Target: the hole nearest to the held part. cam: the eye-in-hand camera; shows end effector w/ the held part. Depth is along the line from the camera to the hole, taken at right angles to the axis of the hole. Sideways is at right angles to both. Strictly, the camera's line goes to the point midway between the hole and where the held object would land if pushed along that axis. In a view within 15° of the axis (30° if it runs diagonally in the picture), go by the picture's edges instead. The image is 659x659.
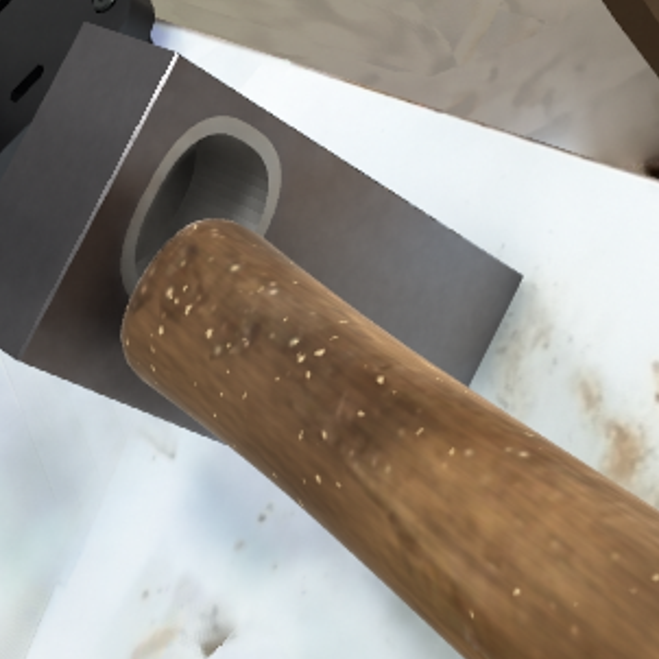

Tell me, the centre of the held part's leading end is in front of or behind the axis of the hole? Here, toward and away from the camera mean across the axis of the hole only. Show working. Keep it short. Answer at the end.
Leading end at (181, 292), hole at (203, 220)
Gap along the axis ≈ 6.5 mm
Pushed straight in, it lands at (160, 280)
Its miss has a component of 11.8 px toward the viewer
Scale that way ≈ 4.33 px/mm
Offset = 11.8 / 4.33 = 2.7 mm
So: In front

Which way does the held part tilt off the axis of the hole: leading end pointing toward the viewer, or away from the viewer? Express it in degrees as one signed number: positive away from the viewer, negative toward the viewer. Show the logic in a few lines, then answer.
If it were straight, the held part would be seen about 41° from end-on
It's seen about 36° from end-on
Its back end leans 41 - 36 = 5° toward the viewer, so its leading end points away from the viewer
So: 5

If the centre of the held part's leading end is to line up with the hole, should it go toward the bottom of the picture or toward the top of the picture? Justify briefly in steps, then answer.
Leading end at (181, 292), hole at (203, 220)
Gap along the axis ≈ 6.5 mm
Pushed straight in, it lands at (160, 280)
Its miss has a component of 73.2 px toward the bottom of the picture
Scale that way ≈ 5.66 px/mm
Offset = 73.2 / 5.66 = 12.9 mm
So: Up

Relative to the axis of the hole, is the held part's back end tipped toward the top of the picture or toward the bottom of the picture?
Down

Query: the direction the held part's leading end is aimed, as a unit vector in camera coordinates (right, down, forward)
[-0.51, -0.29, 0.81]

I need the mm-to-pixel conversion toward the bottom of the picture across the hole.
5.6

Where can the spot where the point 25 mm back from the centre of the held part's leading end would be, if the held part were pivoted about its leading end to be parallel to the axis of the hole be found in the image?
(270, 340)
